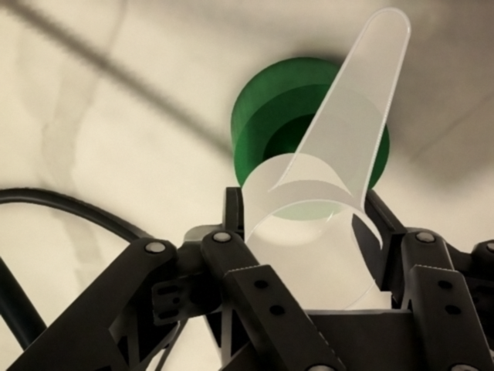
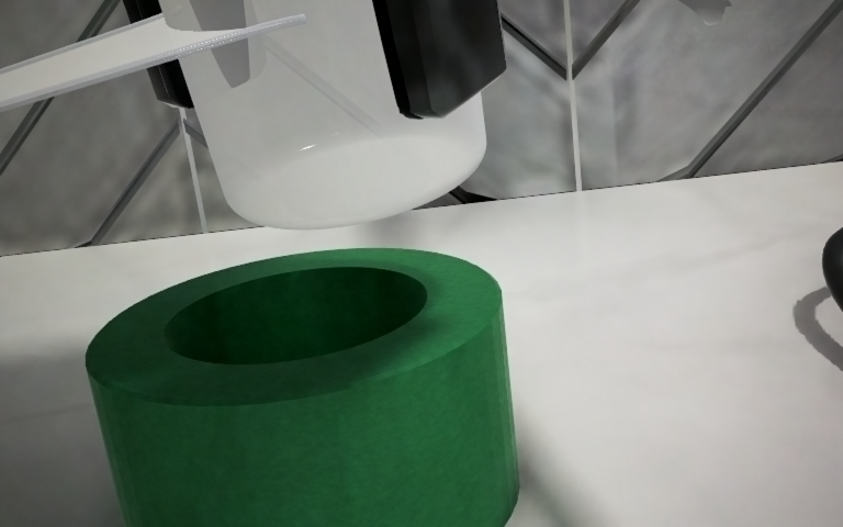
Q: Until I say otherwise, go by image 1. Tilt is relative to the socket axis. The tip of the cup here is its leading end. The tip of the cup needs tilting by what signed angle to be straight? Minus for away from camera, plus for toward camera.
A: +9°
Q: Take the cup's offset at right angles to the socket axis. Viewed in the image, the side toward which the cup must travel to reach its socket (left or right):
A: Right
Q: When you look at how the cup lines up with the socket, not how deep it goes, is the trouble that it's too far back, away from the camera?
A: Yes
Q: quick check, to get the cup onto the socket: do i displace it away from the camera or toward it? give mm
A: toward the camera, 0.6 mm
